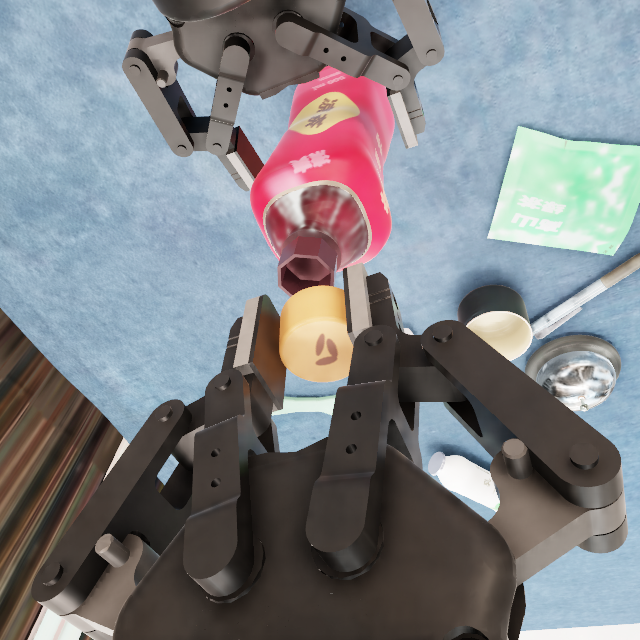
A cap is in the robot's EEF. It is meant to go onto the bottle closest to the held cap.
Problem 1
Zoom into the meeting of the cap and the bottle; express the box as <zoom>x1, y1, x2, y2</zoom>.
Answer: <zoom>210, 200, 410, 400</zoom>
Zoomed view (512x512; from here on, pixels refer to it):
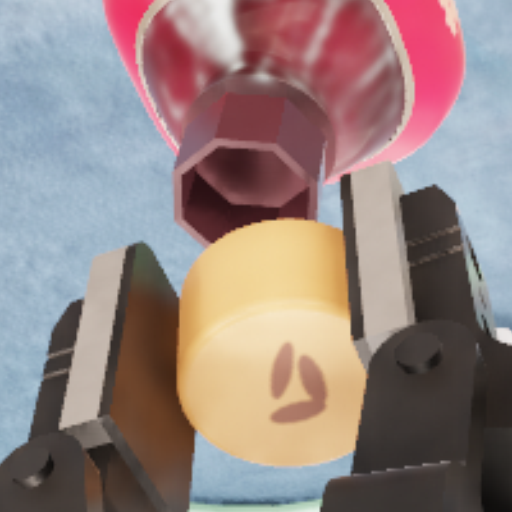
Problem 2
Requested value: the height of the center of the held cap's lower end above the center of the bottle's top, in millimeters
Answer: 32 mm
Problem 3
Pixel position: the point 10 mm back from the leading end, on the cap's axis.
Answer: x=289, y=352
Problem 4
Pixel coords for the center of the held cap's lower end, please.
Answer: x=288, y=305
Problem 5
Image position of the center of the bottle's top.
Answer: x=245, y=202
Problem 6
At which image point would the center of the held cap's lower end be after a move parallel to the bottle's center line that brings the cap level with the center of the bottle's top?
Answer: x=309, y=180
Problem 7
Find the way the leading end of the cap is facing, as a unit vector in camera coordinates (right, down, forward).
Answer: [-0.02, -0.63, 0.77]
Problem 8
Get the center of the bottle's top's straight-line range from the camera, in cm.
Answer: 23.1 cm
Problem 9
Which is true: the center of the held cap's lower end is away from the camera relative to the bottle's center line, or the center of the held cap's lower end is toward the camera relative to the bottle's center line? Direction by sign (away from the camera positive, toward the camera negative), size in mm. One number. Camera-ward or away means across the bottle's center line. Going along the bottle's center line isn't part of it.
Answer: -7
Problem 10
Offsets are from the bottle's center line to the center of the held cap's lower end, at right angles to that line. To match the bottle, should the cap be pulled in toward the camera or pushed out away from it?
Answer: Pushed out
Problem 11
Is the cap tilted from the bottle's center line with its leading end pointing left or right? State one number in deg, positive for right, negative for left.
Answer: -7
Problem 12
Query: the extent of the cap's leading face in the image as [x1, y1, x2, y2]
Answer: [180, 217, 396, 385]
